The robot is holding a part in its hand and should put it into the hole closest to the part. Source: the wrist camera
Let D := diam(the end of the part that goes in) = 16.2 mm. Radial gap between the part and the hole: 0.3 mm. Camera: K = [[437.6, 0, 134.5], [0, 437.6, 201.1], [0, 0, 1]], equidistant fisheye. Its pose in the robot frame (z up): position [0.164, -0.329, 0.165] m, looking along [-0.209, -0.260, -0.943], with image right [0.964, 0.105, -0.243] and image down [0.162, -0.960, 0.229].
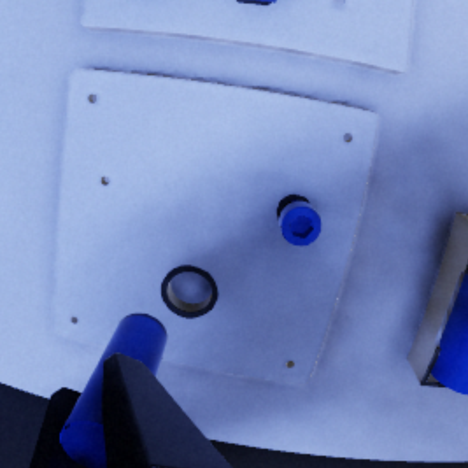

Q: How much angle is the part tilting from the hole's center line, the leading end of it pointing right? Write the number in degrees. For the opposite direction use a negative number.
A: -1

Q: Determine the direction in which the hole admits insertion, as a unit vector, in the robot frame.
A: [0.00, 0.00, -1.00]

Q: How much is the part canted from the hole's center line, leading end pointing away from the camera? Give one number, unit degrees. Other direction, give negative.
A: -1

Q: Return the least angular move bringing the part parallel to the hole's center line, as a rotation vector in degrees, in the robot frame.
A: [-1, -1, 0]
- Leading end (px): (142, 334)
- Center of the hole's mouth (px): (189, 292)
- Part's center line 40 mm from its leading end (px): (105, 420)
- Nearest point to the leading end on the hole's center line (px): (174, 339)
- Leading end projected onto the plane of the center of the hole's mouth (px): (162, 289)
